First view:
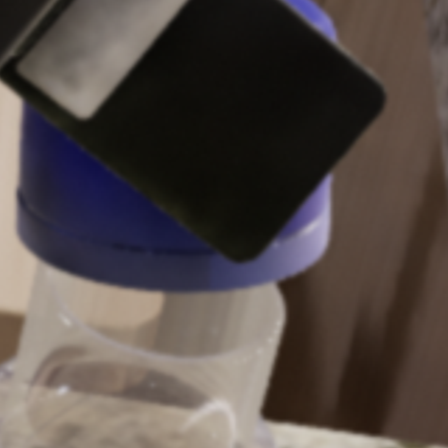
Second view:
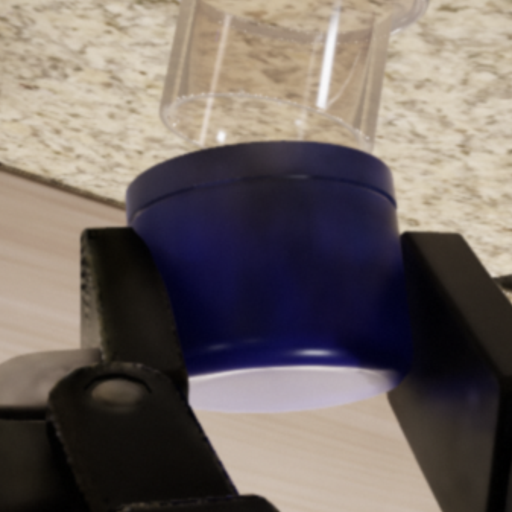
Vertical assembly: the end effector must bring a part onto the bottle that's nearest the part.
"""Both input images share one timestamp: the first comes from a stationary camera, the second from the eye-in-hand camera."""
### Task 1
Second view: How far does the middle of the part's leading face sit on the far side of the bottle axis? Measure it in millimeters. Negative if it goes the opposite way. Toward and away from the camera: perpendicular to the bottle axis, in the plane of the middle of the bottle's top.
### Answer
0

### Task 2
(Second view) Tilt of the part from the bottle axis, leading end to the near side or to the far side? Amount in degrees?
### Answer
far side, 2.9°

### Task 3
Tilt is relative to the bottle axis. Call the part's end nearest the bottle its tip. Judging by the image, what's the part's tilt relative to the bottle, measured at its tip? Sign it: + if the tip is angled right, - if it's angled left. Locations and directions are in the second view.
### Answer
-14.3°

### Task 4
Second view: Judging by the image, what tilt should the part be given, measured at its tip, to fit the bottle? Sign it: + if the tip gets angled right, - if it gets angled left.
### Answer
14.3°
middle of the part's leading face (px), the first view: [172, 232]
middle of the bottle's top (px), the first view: [161, 291]
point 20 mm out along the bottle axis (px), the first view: [202, 123]
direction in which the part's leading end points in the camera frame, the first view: [-0.07, 0.94, 0.33]
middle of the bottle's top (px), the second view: [264, 132]
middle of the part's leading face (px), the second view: [257, 187]
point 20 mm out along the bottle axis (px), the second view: [235, 297]
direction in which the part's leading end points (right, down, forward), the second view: [-0.02, -0.91, 0.42]
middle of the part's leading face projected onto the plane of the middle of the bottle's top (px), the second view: [266, 131]
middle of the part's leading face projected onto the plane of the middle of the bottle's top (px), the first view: [158, 289]

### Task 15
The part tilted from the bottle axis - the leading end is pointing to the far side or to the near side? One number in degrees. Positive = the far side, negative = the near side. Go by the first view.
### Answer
-10.4
